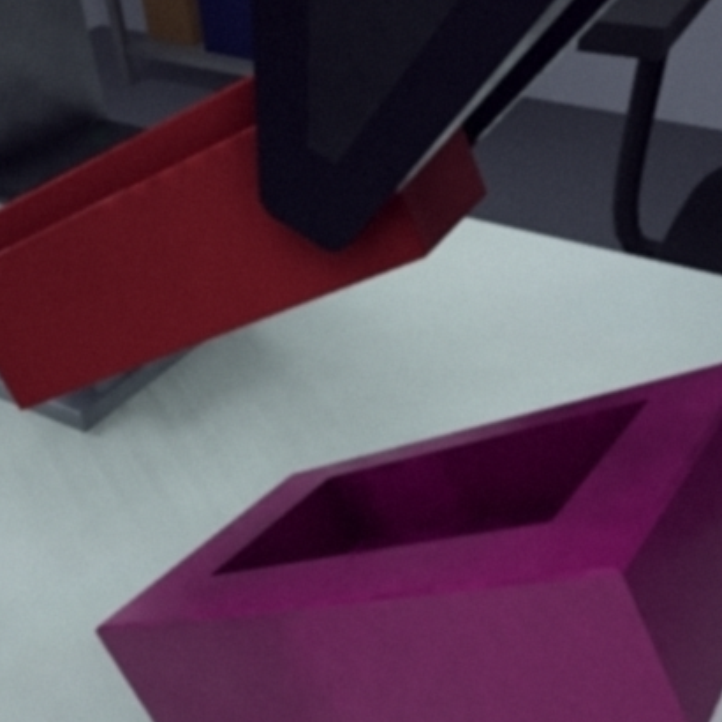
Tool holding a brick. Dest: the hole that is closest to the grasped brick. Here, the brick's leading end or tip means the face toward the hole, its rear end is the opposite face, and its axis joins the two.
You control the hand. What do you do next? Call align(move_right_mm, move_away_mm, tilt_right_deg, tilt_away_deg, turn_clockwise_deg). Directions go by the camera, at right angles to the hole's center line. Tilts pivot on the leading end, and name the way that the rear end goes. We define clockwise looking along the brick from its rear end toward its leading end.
align(8.2, 3.0, -1, 5, 15)
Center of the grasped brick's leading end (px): [251, 303]
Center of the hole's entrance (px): [412, 494]
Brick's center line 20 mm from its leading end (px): [180, 160]
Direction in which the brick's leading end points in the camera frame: [0.40, 0.84, 0.36]
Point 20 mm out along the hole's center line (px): [353, 375]
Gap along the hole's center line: 35 mm
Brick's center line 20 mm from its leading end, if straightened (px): [178, 163]
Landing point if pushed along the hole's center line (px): [366, 524]
